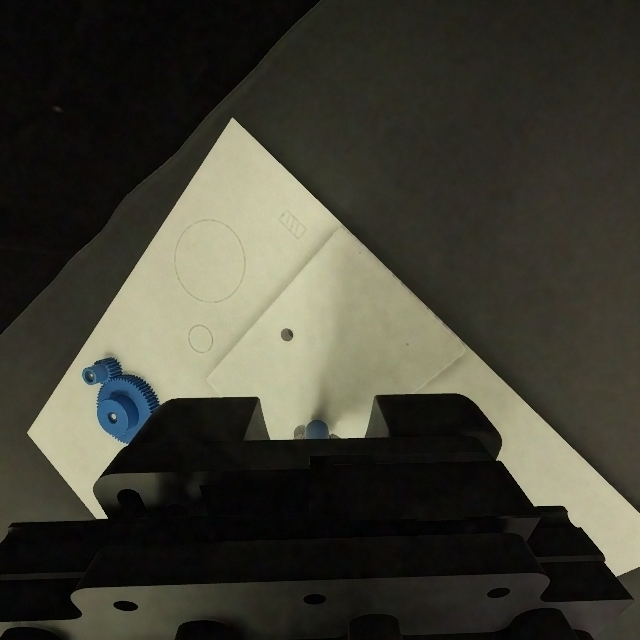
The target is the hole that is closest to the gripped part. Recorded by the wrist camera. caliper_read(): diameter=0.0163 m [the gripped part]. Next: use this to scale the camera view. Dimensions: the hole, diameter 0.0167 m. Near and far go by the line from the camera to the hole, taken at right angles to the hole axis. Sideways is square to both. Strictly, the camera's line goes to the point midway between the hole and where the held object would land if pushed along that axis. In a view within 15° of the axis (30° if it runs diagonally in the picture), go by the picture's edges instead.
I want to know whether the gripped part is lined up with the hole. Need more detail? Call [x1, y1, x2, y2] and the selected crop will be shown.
[270, 380, 370, 480]
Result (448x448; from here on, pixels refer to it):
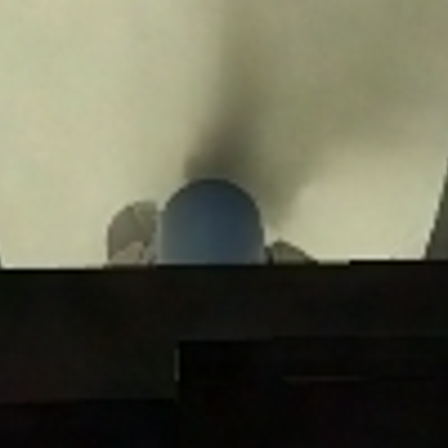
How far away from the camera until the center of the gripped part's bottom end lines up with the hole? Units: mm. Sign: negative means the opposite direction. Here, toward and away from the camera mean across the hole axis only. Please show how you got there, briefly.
Leading end at [210, 230], hole at [156, 250]
Gap along the axis ≈ 3.6 mm
Pushed straight in, it lands at [216, 218]
Its miss has a component of 58.4 px towards the camera
Scale that way ≈ 5.64 px/mm
Offset = 58.4 / 5.64 = 10.4 mm
So: 10.4
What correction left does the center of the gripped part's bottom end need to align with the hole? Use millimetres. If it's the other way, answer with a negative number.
6.0
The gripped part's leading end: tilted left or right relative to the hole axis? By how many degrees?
11° left
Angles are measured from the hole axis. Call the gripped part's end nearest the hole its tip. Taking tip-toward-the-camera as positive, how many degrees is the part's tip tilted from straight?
-13 degrees
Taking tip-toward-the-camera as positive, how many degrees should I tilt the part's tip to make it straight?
13 degrees
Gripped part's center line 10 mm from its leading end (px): [210, 261]
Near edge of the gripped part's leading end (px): [231, 181]
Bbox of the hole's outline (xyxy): [106, 200, 207, 300]
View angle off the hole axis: 36°
